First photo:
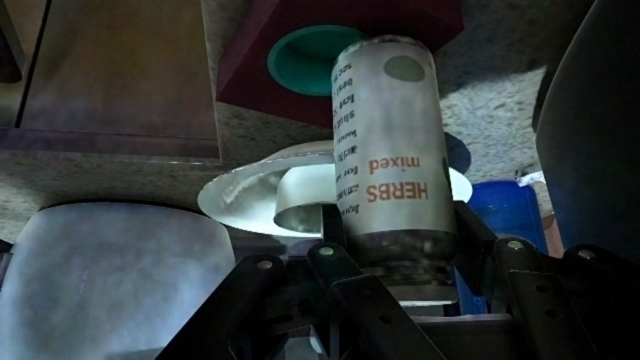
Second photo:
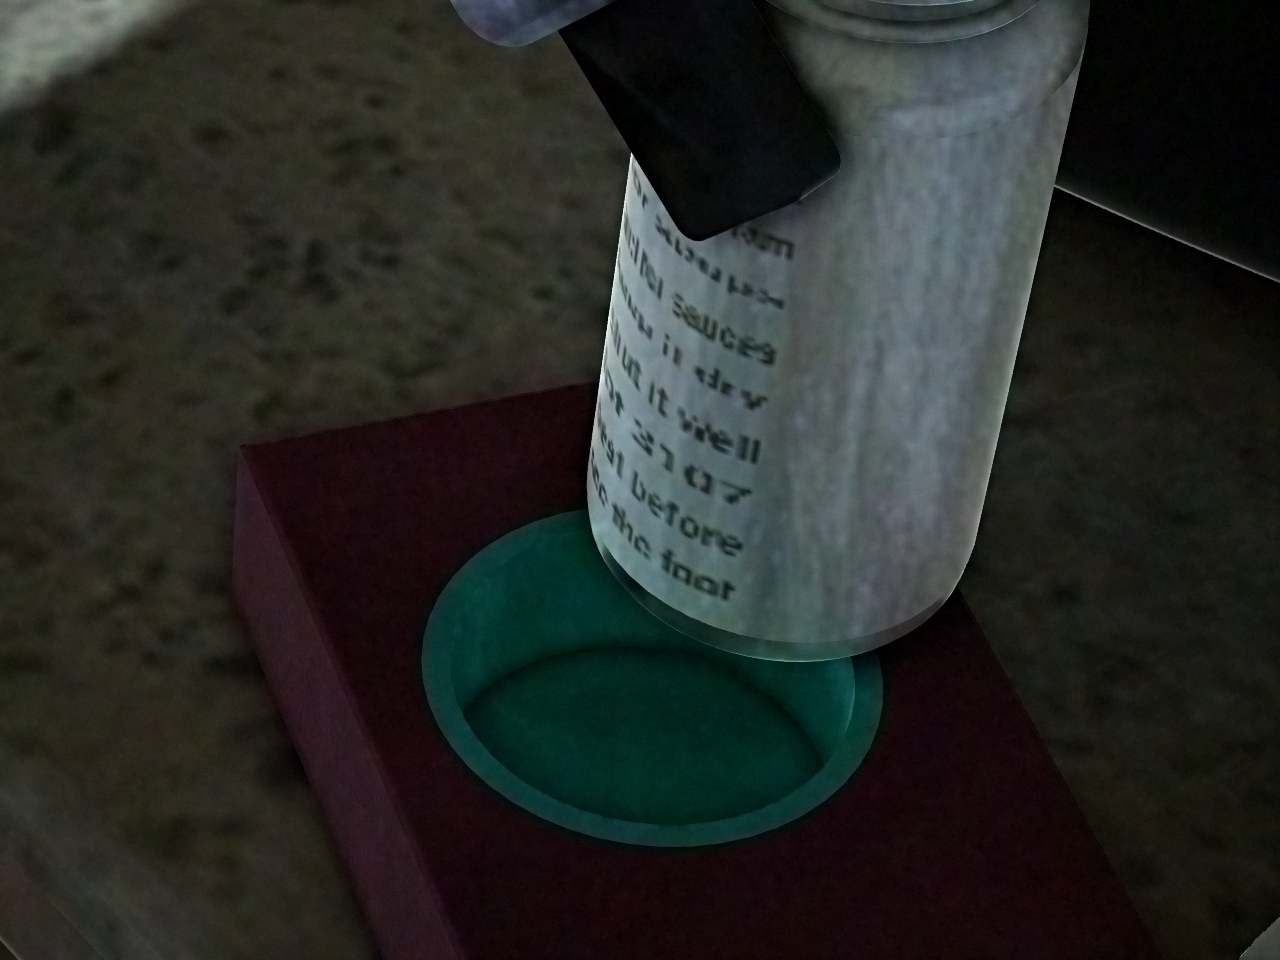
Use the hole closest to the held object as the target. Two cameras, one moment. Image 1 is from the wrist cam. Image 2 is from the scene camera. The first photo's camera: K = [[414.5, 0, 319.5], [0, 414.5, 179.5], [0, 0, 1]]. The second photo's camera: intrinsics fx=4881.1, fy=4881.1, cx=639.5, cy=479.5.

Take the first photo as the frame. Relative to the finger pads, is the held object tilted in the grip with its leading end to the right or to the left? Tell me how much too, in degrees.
0°

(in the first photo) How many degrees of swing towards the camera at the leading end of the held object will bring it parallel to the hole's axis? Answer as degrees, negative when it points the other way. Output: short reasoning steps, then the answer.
If it were straight, the held object would be seen about 55° from end-on
It's seen about 55° from end-on
Its tail end leans 55 - 55 = 0°
Answer: 0

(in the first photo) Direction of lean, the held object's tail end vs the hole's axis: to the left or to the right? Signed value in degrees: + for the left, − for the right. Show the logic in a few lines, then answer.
Leading end at [381, 64]
50 mm back along its center line: [390, 165]
If it were straight, that would be at [390, 165]
The difference has a component of 0.6 px to the left
At about 2.44 px/mm, that's 0.6 / 2.44 = 0.2 mm
Its tail end leans asin(0.2 / 50) = 0° that way
Answer: 0

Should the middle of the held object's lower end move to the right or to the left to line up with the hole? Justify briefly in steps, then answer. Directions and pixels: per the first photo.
Leading end at [381, 64], hole at [324, 65]
Gap along the axis ≈ 2.1 mm
Pushed straight in, it lands at [380, 60]
Its miss has a component of 56.2 px to the right
Scale that way ≈ 2.18 px/mm
Offset = 56.2 / 2.18 = 25.8 mm
Answer: Left
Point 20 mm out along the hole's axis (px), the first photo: [326, 102]
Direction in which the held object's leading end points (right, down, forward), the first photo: [-0.02, -0.94, 0.34]
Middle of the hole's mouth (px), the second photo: [653, 670]
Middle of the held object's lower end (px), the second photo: [776, 532]
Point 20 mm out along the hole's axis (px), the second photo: [670, 548]
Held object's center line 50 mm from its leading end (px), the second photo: [832, 219]
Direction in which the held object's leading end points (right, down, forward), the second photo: [-0.10, 0.70, 0.71]
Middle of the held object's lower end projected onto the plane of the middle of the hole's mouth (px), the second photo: [774, 545]
